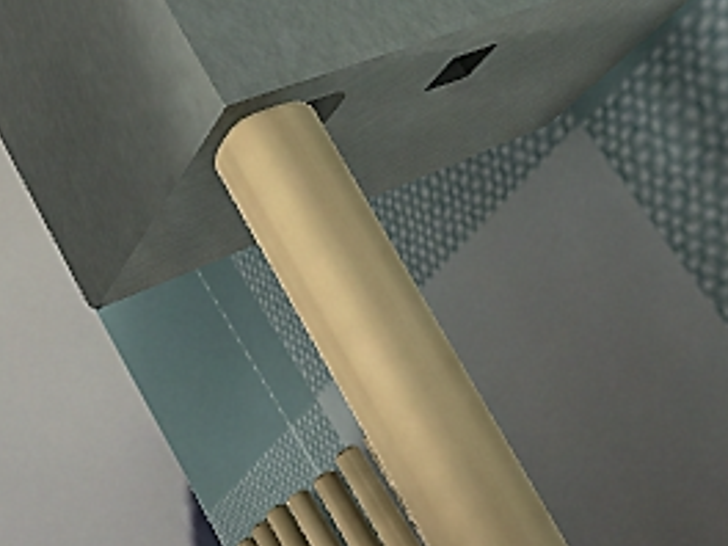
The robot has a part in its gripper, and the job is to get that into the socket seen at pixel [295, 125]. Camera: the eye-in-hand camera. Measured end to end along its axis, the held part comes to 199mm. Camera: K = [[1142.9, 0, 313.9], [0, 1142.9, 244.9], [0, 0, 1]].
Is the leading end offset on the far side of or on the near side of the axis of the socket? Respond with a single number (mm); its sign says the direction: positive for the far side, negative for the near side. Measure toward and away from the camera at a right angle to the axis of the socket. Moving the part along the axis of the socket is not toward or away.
-7.8
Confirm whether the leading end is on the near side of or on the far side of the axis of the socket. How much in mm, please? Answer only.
near side, 7.8 mm
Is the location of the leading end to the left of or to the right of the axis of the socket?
left
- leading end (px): [258, 128]
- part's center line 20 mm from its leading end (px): [432, 433]
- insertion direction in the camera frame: [-0.49, -0.85, 0.19]
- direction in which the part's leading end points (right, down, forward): [-0.48, -0.85, 0.20]
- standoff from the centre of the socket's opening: 1.4 mm
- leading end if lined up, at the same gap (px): [305, 143]
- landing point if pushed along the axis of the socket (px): [246, 108]
